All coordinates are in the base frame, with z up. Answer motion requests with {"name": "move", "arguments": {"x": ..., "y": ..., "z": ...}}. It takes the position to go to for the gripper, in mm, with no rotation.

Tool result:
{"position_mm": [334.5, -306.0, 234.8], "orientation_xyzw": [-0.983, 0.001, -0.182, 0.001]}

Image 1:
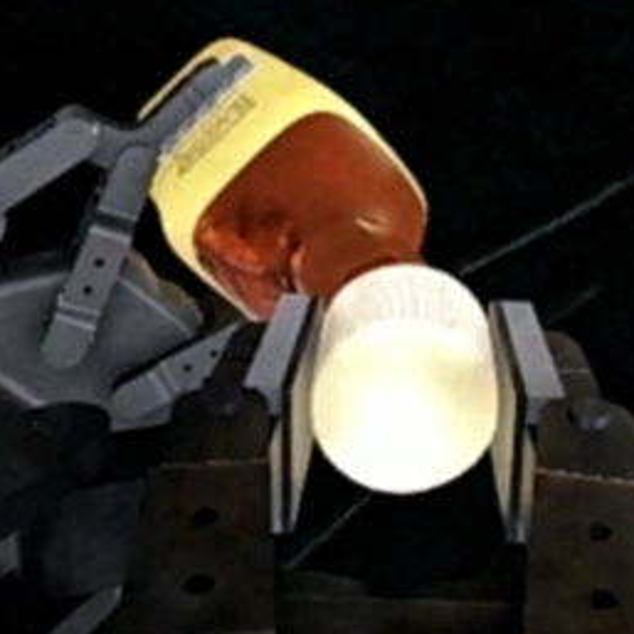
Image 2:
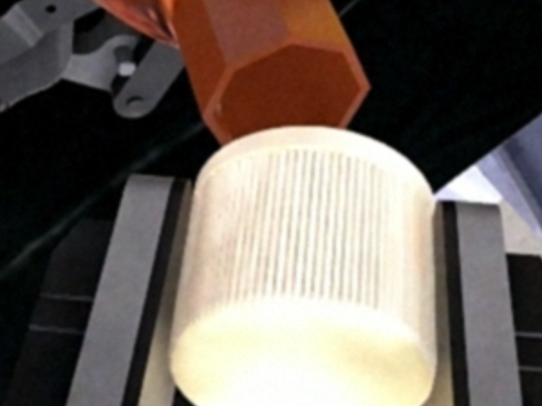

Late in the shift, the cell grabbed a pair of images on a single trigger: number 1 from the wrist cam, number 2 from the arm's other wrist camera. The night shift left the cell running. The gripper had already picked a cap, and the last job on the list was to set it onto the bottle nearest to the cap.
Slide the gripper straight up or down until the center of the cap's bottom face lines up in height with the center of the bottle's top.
{"name": "move", "arguments": {"x": 334.5, "y": -306.0, "z": 215.9}}
